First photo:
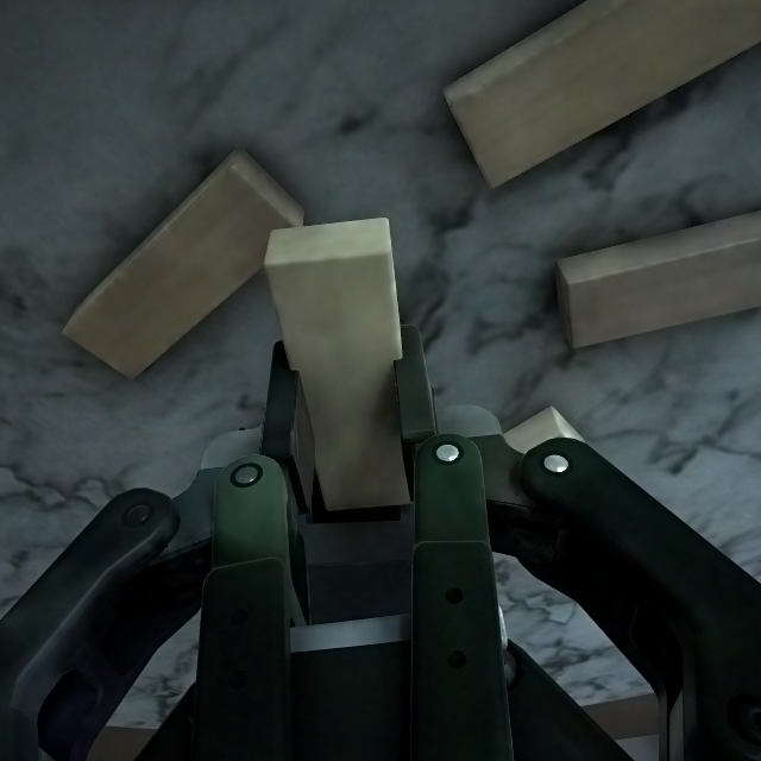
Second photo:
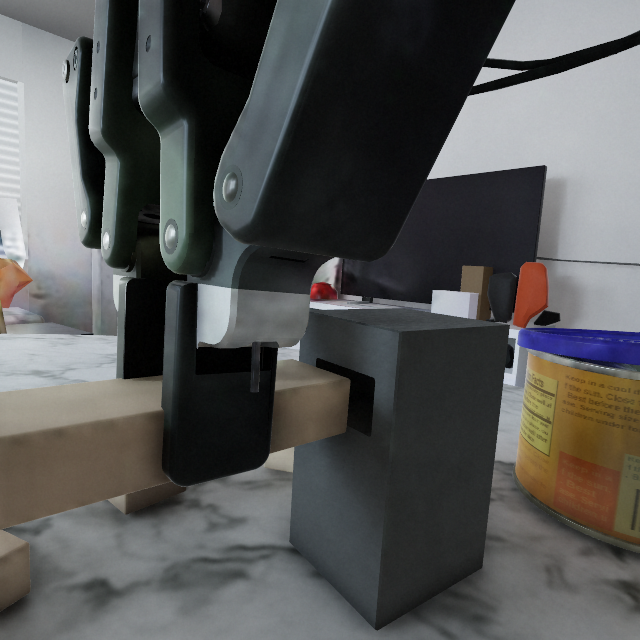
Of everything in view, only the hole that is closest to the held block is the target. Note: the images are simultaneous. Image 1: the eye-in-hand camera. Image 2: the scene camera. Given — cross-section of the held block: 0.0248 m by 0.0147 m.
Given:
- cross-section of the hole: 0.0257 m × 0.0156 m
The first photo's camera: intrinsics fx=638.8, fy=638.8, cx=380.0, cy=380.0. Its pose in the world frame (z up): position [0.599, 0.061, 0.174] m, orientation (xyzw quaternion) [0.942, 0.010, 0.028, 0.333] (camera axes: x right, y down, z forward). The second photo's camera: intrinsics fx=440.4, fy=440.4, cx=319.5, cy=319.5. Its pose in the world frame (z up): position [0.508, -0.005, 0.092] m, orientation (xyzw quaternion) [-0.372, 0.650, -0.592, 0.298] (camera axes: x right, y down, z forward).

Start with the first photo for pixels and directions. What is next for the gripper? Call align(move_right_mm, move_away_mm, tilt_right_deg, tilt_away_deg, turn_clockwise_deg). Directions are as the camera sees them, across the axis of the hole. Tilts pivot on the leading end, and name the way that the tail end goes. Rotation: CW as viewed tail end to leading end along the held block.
align(-5.2, -0.5, 6, 1, -1)
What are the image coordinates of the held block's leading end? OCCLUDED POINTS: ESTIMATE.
[371, 487]
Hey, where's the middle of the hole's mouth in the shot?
[353, 499]
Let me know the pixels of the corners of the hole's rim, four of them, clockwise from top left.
[308, 480], [397, 477], [401, 520], [305, 523]
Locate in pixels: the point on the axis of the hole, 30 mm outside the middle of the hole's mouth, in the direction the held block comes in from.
[349, 419]
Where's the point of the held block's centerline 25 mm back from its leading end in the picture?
[360, 421]
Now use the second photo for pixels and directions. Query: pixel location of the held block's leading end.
[318, 393]
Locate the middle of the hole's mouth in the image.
[341, 394]
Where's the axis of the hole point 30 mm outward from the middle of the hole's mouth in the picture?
[242, 410]
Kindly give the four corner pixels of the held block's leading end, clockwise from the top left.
[292, 358], [352, 378], [347, 433], [289, 405]
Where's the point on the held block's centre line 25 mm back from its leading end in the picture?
[240, 407]
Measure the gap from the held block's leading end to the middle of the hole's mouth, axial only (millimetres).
4
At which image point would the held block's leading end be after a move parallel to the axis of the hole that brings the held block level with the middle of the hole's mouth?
[330, 391]
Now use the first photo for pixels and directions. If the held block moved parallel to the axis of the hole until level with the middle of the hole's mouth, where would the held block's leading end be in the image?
[372, 497]
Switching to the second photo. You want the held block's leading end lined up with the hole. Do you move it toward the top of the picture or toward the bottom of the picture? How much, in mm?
1 mm down
